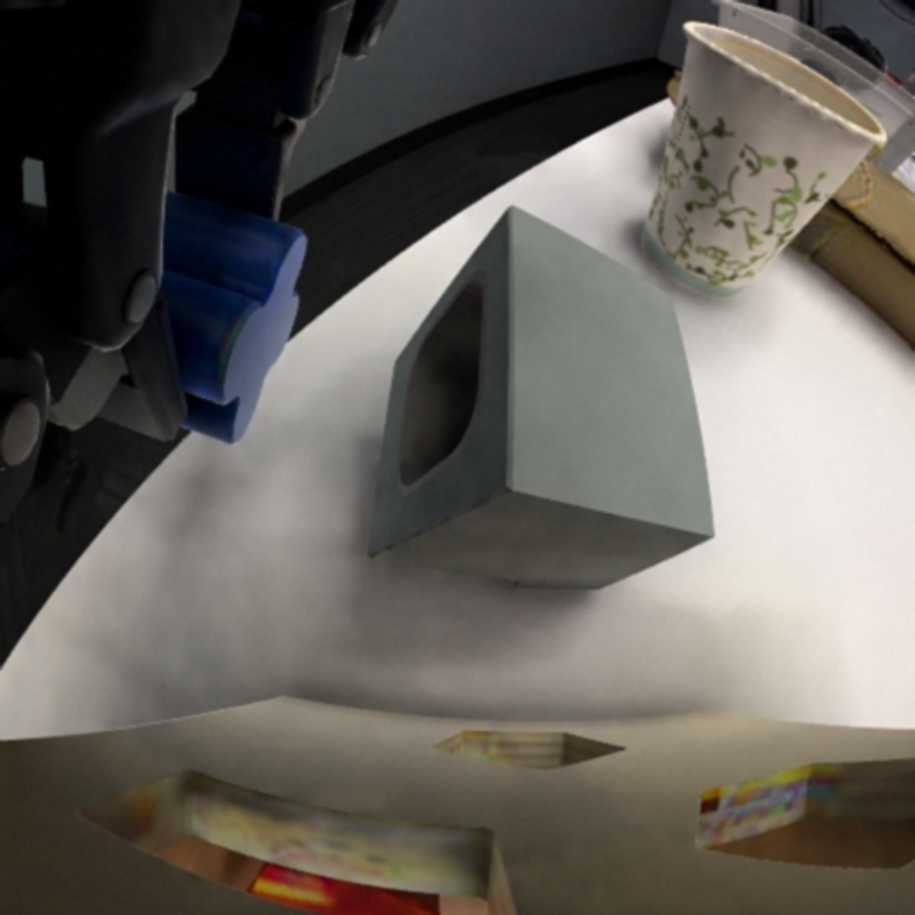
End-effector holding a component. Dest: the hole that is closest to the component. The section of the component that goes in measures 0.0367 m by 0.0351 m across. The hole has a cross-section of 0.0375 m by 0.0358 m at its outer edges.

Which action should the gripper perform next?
Swing the component's tail end 3.3° down in the image and 9.3° toward the camera, pivoting on its leading end. Shift the component 1.2 mm up in the image and 1.8 mm toward the camera. Then push it straight in.
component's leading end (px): x=267, y=340
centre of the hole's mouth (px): x=437, y=384
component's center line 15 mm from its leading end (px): x=198, y=317
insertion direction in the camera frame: [0.89, 0.23, 0.39]
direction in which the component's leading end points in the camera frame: [0.92, 0.32, 0.24]
